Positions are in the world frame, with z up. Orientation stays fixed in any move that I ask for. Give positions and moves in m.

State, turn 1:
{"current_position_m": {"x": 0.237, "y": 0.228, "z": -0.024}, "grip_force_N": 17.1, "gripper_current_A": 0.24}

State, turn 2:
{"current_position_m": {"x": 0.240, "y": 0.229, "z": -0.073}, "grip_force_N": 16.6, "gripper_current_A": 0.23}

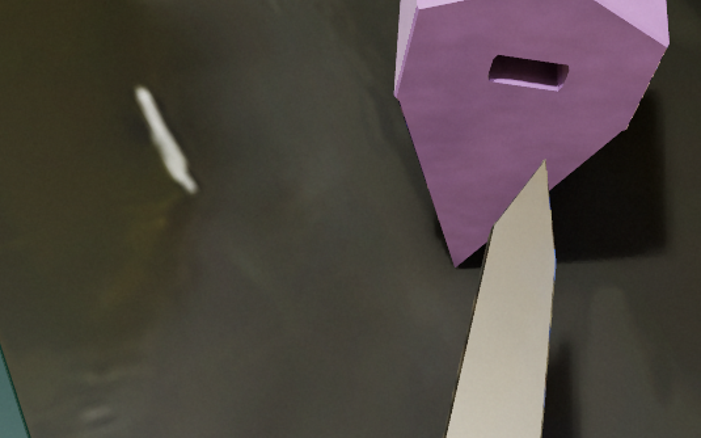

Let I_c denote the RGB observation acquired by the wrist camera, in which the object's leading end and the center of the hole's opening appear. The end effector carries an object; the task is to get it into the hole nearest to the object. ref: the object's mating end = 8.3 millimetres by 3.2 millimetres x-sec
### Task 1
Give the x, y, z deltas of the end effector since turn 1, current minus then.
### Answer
{"x": 0.003, "y": 0.001, "z": -0.049}
